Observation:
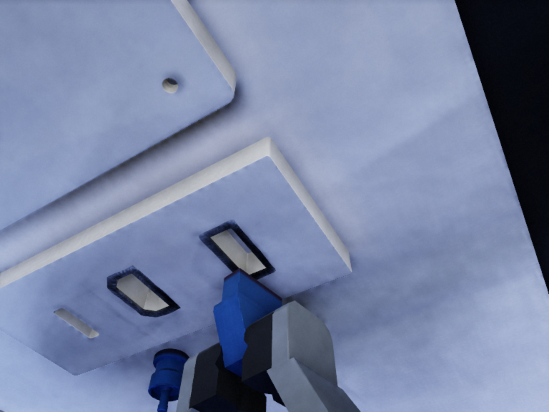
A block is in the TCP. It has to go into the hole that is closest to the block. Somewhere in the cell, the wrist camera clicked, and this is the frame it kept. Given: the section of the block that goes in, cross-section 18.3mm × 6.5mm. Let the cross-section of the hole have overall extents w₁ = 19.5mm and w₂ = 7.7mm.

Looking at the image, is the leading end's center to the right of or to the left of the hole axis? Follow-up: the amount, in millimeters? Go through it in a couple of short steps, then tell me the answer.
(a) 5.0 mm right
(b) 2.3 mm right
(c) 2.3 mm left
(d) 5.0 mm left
Leading end at (253, 288), hole at (239, 254)
Gap along the axis ≈ 4.0 mm
Pushed straight in, it lands at (254, 278)
Its miss has a component of 16.8 px right
Scale that way ≈ 3.37 px/mm
Offset = 16.8 / 3.37 = 5.0 mm
=> a
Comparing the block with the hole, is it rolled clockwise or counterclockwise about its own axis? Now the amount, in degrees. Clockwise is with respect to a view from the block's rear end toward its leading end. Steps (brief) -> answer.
Across its leading end, its midline runs from (231, 273) to (274, 303)
Matched to the hole, that would run from (236, 270) to (269, 305)
So it's rolled about 11° counterclockwise
=> Counterclockwise, 11°
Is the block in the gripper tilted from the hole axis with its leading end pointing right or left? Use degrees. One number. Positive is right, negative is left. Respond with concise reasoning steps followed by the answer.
Leading end at (253, 288)
10 mm back along its center line: (252, 315)
If it were straight, that would be at (252, 316)
The difference has a component of 0.4 px right
At about 3.57 px/mm, that's 0.4 / 3.57 = 0.1 mm
Its rear end leans asin(0.1 / 10) = 1° that way, so its leading end points left
=> -1
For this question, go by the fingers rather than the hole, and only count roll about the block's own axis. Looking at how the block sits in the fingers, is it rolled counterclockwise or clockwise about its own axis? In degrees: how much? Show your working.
Across its leading end, its midline runs from (231, 273) to (274, 303)
Square in the fingers, that would run from (231, 272) to (274, 303)
So it's rolled about 0°
=> 0°
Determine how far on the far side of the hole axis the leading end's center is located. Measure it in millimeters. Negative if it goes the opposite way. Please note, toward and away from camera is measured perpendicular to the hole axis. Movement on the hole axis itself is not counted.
+10.1
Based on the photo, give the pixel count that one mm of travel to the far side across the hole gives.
2.4
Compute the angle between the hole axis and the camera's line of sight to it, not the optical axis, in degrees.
46°
